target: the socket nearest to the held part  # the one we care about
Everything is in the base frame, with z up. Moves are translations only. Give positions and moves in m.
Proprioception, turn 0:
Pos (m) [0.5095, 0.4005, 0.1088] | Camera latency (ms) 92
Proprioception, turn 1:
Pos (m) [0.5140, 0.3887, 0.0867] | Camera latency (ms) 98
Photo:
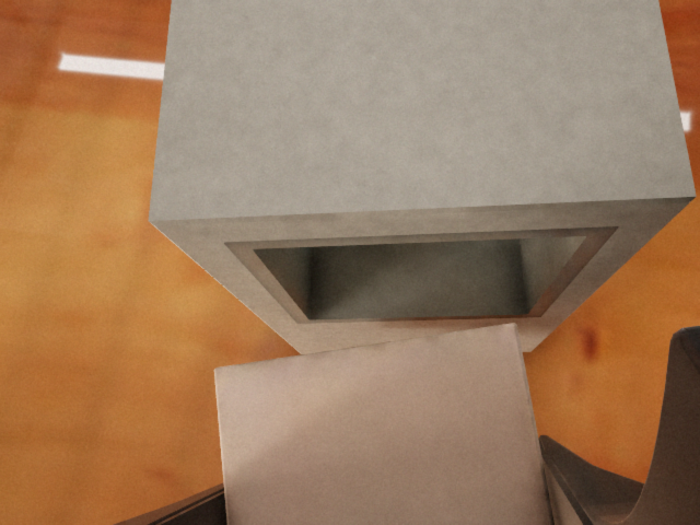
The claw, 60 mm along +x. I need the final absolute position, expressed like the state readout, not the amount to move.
[0.5740, 0.3887, 0.0867]
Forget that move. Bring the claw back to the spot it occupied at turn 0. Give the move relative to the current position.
[-0.0045, 0.0118, 0.0221]
